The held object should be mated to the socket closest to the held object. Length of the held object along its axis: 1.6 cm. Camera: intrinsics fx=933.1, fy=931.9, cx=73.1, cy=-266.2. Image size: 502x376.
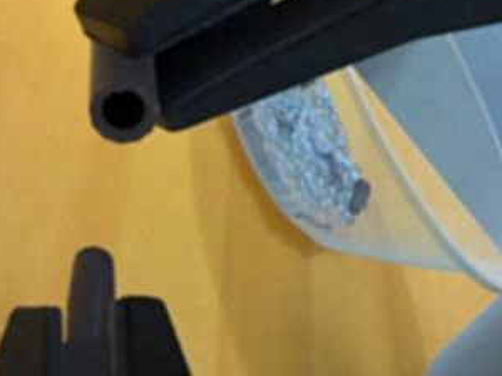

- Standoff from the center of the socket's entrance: 14.5 mm
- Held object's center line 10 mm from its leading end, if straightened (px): (90, 340)
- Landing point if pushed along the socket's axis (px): (97, 175)
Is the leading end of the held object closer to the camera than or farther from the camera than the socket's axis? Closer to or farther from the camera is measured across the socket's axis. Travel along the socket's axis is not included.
Farther
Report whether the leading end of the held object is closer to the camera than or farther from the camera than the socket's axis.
Farther
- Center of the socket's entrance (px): (123, 112)
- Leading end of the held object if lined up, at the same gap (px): (123, 193)
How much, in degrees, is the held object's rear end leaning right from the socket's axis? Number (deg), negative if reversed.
-1
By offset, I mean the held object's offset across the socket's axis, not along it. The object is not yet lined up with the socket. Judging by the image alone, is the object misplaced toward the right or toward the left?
Toward the left
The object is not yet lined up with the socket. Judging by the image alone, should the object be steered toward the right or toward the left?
Toward the right
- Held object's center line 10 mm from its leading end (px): (89, 341)
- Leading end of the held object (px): (93, 264)
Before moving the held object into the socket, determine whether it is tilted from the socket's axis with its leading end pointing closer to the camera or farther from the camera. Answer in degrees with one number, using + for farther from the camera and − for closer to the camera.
0
